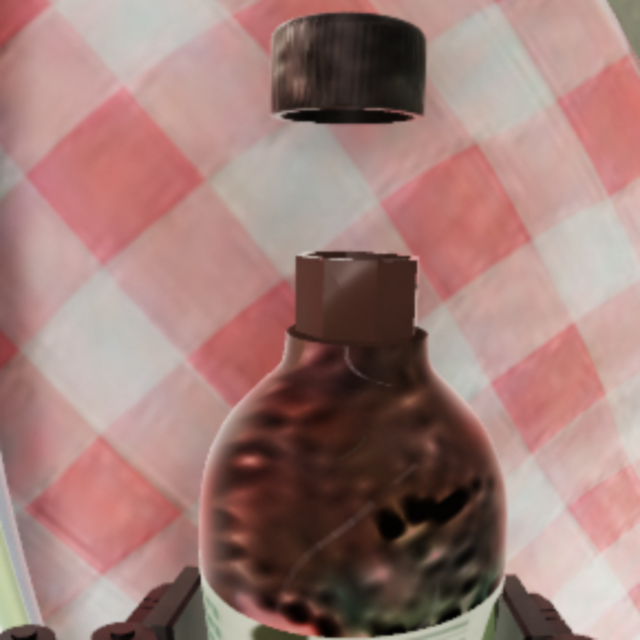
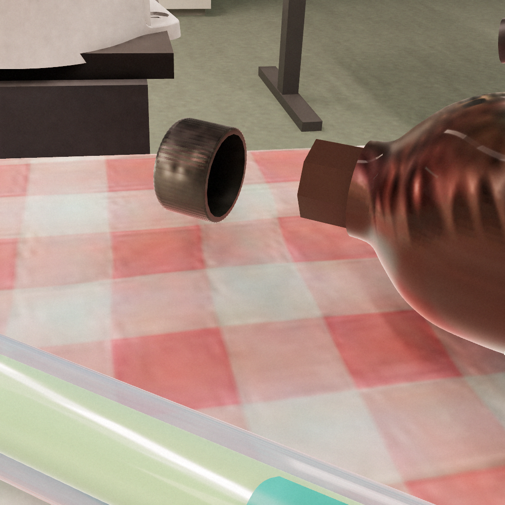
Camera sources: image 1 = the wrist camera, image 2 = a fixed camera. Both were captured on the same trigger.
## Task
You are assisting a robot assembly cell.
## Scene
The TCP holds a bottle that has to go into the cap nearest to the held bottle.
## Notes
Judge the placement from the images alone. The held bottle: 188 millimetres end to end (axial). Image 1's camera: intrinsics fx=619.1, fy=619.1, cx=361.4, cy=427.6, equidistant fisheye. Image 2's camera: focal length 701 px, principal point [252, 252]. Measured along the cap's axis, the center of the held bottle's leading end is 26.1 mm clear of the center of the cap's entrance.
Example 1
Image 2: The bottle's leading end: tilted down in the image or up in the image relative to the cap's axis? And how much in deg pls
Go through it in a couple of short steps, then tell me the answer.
Leading end at [313, 178]
30 mm back along its center line: [419, 200]
If it were straight, that would be at [419, 203]
The difference has a component of 2.3 px up in the image
At about 3.82 px/mm, that's 2.3 / 3.82 = 0.6 mm
Its rear end leans asin(0.6 / 30) = 1° that way, so its leading end points down in the image
=> down, 1 degree
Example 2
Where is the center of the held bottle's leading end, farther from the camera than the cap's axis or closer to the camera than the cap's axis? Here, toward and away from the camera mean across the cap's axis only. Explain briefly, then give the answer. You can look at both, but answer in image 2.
Image 2: leading end at [313, 178], cap at [226, 176]
Image 1: leading end at [359, 255], cap at [347, 116]
Let g be the gap along the axis, d the offset away from image 2's camera, and s the offset downward in image 2
s ≈ -5.0 mm
In image 2 it looks 23.6 mm out along the axis: 0.92 g + 0.39 d + 0.01 s = 23.6
In image 1 it looks 2.5 mm across the axis (right is positive): 0.75 d - 0.66 s = 2.5
Solving: g = 26.2 mm, d = -1.1 mm
=> closer
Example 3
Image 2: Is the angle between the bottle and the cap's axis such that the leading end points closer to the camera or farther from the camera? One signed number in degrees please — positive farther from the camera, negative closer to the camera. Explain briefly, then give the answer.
If it were straight, the bottle would be seen about 74° from end-on
It's seen about 72° from end-on
Its rear end leans 74 - 72 = 2° closer to the camera, so its leading end points farther from the camera
=> 2
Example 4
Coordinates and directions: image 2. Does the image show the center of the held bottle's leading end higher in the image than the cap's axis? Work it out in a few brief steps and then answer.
Leading end at [313, 178], cap at [226, 176]
Gap along the axis ≈ 26.1 mm
Pushed straight in, it lands at [229, 158]
Its miss has a component of 17.3 px up in the image
Scale that way ≈ 3.44 px/mm
Offset = 17.3 / 3.44 = 5.0 mm
=> yes
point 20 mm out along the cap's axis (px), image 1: [345, 220]
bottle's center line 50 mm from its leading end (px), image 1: [353, 502]
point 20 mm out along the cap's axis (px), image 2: [289, 191]
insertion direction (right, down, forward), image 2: [-0.91, -0.25, 0.33]
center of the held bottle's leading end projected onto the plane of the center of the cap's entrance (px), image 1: [361, 114]
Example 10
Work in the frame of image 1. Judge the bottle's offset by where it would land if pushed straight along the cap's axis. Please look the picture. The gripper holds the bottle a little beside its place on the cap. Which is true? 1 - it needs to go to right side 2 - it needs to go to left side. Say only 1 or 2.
2
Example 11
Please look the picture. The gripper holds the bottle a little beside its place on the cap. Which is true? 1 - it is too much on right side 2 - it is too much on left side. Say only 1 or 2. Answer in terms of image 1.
1
